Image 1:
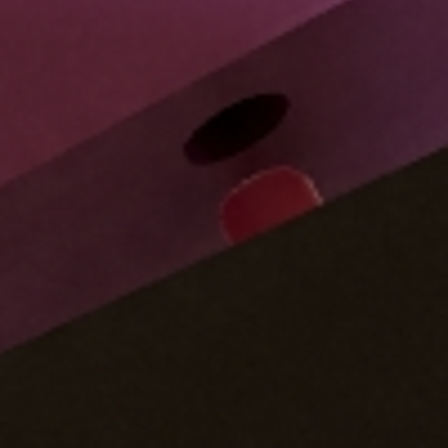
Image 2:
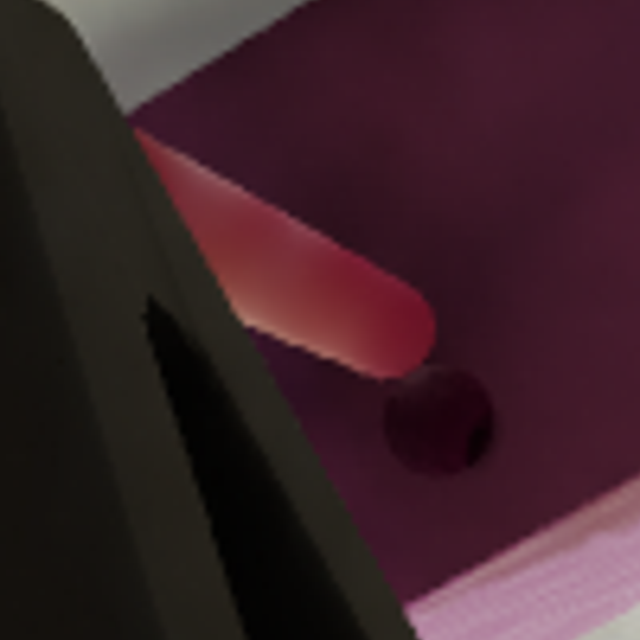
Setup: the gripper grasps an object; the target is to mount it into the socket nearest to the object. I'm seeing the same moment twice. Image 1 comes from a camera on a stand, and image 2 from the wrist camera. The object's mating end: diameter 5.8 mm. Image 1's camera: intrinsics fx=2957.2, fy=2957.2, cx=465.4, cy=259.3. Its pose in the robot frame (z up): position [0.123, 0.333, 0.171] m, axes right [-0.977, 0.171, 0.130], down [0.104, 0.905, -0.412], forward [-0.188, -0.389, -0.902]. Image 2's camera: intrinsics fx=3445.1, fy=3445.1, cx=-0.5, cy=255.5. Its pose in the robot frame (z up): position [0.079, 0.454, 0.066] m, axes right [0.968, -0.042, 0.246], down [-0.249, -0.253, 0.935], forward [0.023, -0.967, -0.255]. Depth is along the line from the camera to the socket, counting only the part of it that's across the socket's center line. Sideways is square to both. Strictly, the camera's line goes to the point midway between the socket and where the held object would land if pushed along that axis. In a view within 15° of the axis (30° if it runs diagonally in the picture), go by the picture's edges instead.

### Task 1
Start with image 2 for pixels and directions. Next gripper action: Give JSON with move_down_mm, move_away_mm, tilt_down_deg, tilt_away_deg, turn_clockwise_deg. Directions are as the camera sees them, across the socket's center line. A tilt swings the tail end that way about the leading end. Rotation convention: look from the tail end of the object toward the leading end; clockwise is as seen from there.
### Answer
{"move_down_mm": 3.3, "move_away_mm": -4.2, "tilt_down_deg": 0, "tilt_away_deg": -1, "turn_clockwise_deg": 0}
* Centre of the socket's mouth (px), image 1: (236, 128)
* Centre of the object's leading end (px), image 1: (256, 190)
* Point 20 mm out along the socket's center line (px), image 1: (420, 446)
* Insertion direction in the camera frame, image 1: [-0.49, -0.82, 0.30]
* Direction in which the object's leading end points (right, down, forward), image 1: [-0.50, -0.81, 0.29]
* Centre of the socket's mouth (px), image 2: (438, 420)
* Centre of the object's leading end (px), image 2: (391, 332)
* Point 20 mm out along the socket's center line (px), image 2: (340, 376)
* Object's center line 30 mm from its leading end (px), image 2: (218, 249)
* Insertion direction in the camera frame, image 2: [0.36, 0.15, 0.92]
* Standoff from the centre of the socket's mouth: 2 mm
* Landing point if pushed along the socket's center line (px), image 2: (399, 336)
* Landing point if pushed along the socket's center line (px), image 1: (243, 167)
